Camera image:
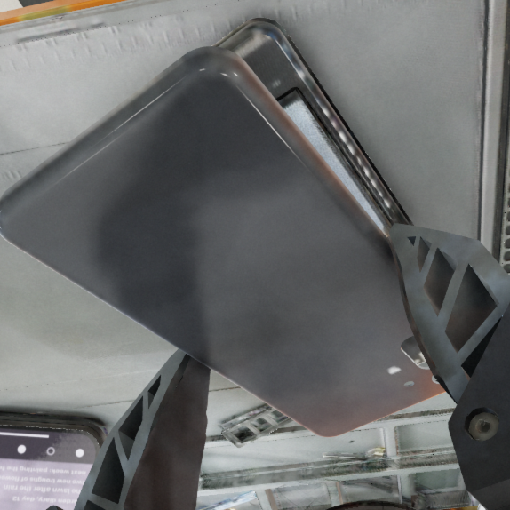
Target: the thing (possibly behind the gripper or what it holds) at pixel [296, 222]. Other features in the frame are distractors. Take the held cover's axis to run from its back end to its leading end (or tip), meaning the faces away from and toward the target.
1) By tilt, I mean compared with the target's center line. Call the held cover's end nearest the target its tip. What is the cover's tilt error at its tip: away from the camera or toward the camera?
The tip is off by 9° toward the camera.

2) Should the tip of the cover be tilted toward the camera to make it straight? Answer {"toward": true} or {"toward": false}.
{"toward": false}

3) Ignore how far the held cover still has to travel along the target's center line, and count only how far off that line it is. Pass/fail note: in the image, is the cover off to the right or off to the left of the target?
Off to the left

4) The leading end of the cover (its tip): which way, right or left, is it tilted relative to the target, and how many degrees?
Left, 5°

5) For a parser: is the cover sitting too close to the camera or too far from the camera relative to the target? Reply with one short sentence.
It is too far from the camera.

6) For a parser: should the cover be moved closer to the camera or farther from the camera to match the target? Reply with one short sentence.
It should be moved closer to the camera.

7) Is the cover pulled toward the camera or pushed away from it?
pushed
